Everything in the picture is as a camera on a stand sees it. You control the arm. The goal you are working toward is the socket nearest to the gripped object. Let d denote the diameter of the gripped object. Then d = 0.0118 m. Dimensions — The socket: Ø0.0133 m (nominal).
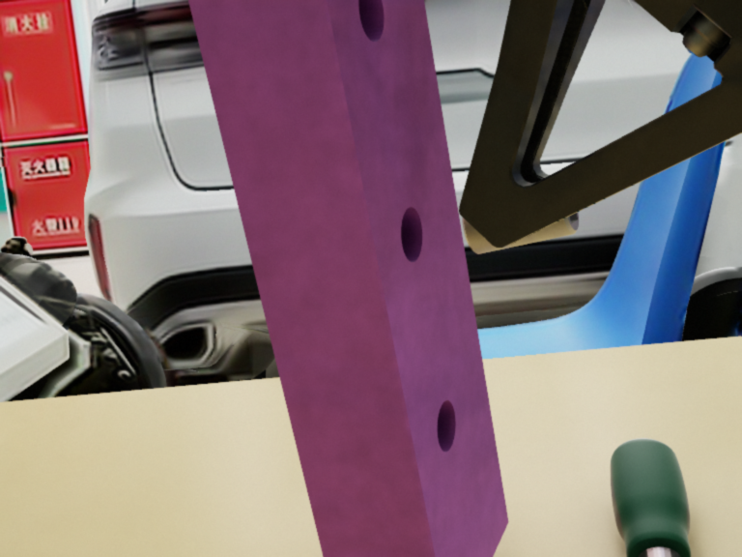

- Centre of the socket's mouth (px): [412, 234]
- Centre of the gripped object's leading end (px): [471, 229]
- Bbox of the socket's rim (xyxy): [401, 207, 422, 262]
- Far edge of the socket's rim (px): [422, 234]
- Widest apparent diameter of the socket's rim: 55 px
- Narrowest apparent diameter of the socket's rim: 21 px
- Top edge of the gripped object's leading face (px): [466, 204]
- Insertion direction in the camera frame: [-0.91, 0.01, 0.42]
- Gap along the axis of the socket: 15.9 mm
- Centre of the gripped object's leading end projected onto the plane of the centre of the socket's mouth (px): [408, 231]
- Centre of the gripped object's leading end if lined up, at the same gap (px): [474, 232]

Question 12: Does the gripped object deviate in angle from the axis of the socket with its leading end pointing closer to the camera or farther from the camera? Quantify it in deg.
0.8° farther

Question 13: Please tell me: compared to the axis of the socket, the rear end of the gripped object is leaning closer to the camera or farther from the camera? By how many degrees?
0.8° closer

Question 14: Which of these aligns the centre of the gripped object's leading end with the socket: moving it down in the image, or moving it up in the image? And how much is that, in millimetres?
0.7 mm down

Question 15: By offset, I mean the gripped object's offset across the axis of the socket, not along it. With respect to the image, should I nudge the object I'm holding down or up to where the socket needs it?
down

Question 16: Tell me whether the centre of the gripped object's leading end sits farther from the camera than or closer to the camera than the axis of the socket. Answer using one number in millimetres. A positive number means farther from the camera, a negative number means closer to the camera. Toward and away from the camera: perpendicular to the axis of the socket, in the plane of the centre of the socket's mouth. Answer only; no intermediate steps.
-2.2

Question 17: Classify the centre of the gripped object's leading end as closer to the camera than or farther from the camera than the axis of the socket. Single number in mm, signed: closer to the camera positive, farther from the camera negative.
2.2
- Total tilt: 9.9°
